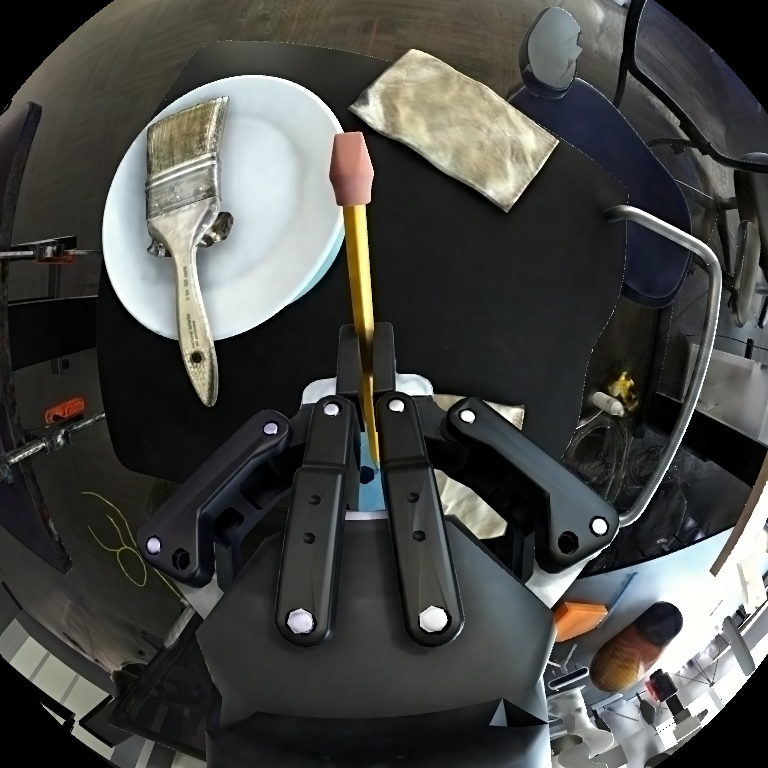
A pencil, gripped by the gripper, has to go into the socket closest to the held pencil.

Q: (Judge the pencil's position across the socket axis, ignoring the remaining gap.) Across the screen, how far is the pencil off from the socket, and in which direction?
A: 8.5 mm to the right
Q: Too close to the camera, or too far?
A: Too far.
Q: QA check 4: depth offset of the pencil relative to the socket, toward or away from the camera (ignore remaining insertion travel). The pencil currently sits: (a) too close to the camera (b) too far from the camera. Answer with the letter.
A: b
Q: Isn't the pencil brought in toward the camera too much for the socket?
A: No
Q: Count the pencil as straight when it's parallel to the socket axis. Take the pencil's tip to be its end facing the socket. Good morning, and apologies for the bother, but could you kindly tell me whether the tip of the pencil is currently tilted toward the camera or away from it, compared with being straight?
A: Toward
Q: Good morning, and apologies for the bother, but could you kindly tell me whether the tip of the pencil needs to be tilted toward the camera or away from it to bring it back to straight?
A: Away
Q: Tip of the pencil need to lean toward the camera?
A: No
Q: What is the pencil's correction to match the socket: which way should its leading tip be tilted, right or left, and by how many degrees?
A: Right, 2 degrees
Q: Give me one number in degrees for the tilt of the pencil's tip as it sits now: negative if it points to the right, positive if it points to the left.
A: +2°
